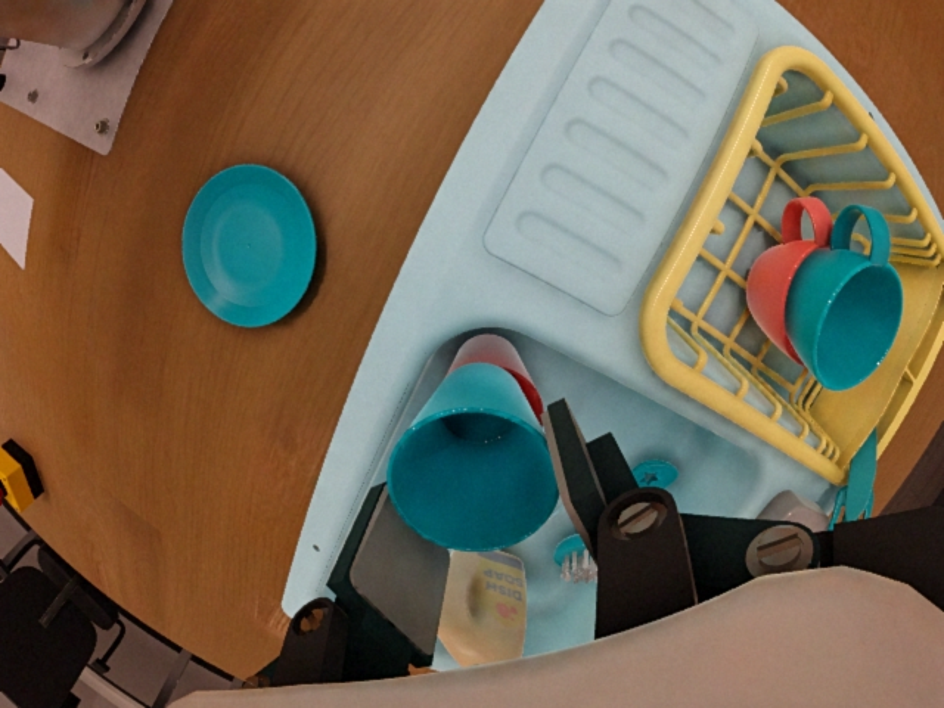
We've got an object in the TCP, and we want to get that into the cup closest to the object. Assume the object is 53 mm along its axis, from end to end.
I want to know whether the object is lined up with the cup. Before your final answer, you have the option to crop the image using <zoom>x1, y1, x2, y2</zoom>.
<zoom>330, 300, 600, 570</zoom>
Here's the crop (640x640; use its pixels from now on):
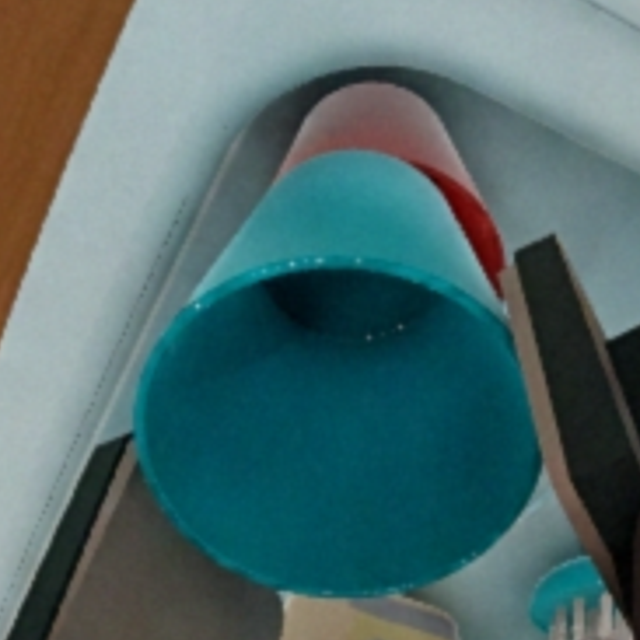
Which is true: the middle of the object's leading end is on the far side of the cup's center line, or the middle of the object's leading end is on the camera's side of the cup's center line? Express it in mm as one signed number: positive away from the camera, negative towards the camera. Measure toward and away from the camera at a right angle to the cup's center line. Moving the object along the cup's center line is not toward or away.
-7.4
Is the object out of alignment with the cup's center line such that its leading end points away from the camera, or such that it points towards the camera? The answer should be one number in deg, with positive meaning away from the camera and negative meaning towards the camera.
5
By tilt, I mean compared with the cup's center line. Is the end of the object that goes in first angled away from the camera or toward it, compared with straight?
away
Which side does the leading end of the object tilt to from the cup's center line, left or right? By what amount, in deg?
1° right
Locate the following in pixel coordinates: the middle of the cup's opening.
(373, 280)
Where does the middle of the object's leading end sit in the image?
(354, 248)
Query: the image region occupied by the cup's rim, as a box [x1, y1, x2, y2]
[247, 166, 496, 382]
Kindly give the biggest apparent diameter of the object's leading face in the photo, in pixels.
208
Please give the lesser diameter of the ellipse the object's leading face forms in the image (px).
192
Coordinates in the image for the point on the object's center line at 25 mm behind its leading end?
(348, 323)
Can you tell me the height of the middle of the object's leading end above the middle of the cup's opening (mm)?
3.5
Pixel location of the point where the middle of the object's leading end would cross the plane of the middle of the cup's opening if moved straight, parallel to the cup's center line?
(354, 238)
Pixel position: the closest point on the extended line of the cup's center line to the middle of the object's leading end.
(373, 292)
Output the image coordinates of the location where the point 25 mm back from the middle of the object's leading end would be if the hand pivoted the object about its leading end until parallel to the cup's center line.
(351, 339)
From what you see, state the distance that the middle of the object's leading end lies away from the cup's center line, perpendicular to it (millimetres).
8.0
